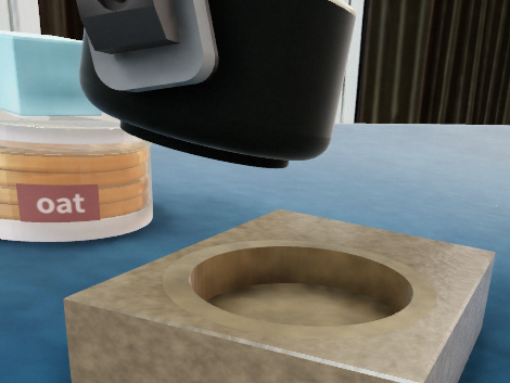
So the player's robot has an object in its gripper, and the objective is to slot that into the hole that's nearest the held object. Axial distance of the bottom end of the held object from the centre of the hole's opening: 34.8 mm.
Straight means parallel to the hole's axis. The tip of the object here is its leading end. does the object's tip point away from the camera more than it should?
no
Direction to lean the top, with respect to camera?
Toward the camera.
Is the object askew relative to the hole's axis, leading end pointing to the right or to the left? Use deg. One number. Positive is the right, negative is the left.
-9
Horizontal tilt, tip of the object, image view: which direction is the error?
Left
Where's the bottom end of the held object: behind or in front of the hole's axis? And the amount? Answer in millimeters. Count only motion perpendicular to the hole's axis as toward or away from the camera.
0.8 mm in front
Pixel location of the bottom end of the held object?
[207, 146]
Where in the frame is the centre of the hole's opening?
[305, 280]
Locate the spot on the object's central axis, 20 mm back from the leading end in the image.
[221, 63]
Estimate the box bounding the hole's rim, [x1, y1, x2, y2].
[189, 246, 413, 326]
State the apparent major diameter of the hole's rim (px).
225
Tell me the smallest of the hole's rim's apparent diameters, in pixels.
79
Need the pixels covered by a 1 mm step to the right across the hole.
3.6
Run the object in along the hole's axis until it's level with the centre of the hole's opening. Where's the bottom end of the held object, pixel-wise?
[208, 277]
